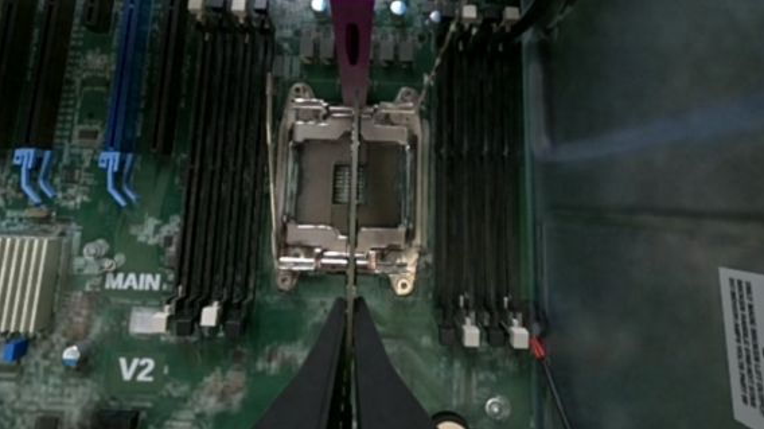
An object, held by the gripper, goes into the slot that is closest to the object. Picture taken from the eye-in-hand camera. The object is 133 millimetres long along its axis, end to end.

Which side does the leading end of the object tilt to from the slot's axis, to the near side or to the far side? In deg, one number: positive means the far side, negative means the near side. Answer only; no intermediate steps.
10
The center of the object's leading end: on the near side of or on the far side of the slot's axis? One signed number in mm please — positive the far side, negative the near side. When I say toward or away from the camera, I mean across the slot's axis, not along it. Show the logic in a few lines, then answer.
Leading end at [356, 110], slot at [352, 47]
Gap along the axis ≈ 16.6 mm
Pushed straight in, it lands at [358, 64]
Its miss has a component of 16.5 px to the far side
Scale that way ≈ 1.12 px/mm
Offset = 16.5 / 1.12 = 14.7 mm
Final answer: 14.7
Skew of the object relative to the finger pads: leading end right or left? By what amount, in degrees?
1° right
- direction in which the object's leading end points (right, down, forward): [0.02, -0.95, 0.32]
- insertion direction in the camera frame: [0.04, -0.99, 0.16]
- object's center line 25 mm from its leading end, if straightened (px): [353, 183]
